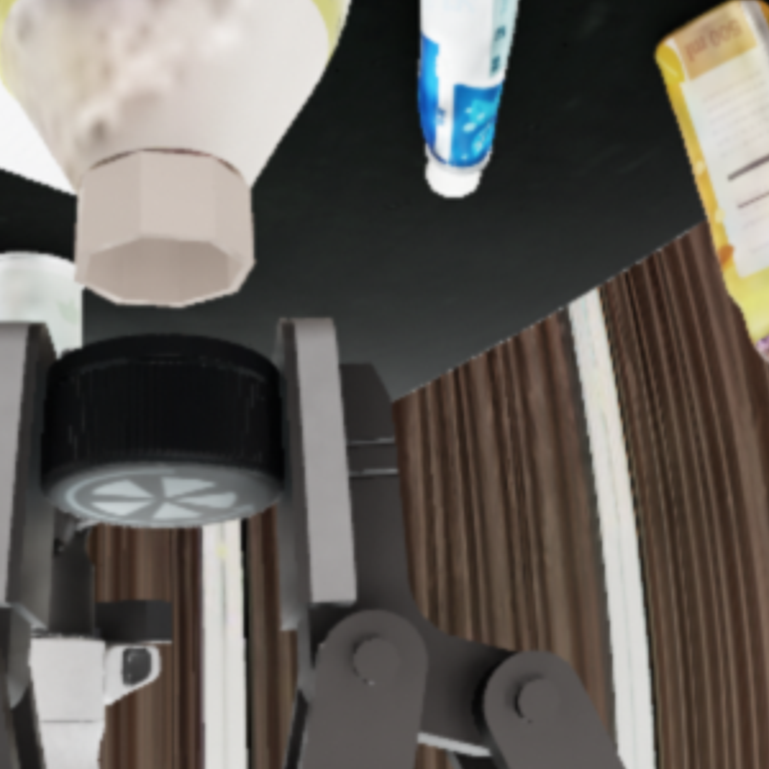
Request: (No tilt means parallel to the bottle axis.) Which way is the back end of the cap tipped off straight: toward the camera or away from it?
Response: The back end is tipped toward the camera.
